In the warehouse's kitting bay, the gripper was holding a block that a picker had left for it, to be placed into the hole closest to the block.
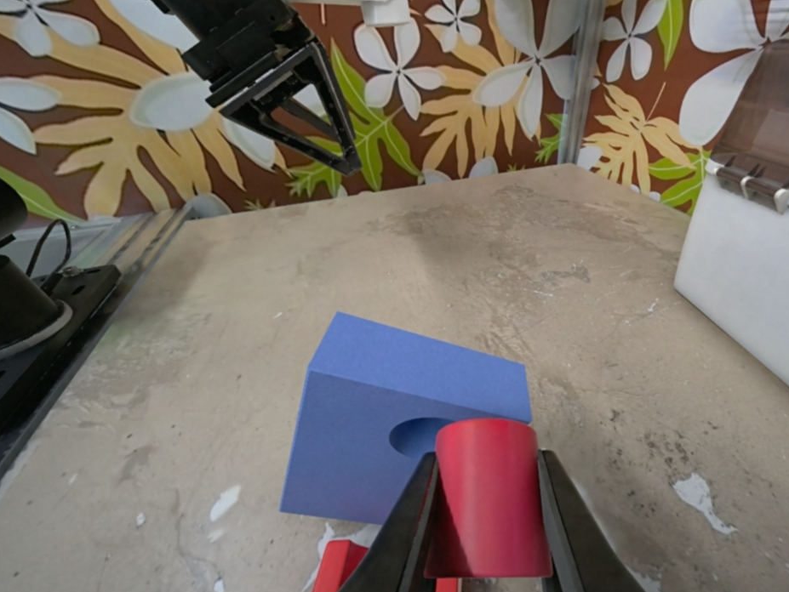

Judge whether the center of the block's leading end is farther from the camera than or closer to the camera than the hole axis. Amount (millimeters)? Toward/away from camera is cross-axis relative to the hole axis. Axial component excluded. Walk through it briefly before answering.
Leading end at (487, 435), hole at (432, 441)
Gap along the axis ≈ 11.3 mm
Pushed straight in, it lands at (486, 400)
Its miss has a component of 42.0 px closer to the camera
Scale that way ≈ 1.57 px/mm
Offset = 42.0 / 1.57 = 26.8 mm
So: 26.8 mm closer
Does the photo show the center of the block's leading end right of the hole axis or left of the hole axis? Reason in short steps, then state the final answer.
Leading end at (487, 435), hole at (432, 441)
Gap along the axis ≈ 11.3 mm
Pushed straight in, it lands at (486, 400)
Its miss has a component of 50.9 px right
Scale that way ≈ 2.91 px/mm
Offset = 50.9 / 2.91 = 17.5 mm
So: Right
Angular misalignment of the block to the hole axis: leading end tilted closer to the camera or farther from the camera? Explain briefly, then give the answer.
If it were straight, the block would be seen about 62° from end-on
It's seen about 73° from end-on
Its back end leans 73 - 62 = 11° farther from the camera, so its leading end points closer to the camera
So: Closer
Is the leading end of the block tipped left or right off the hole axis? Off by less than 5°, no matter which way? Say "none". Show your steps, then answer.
Leading end at (487, 435)
30 mm back along its center line: (488, 575)
If it were straight, that would be at (489, 572)
The difference has a component of 0.9 px right
At about 4.45 px/mm, that's 0.9 / 4.45 = 0.2 mm
Its back end leans asin(0.2 / 30) = 0° that way
So: none
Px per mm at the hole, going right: 2.7
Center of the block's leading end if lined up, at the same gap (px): (428, 474)
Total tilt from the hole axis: 11°
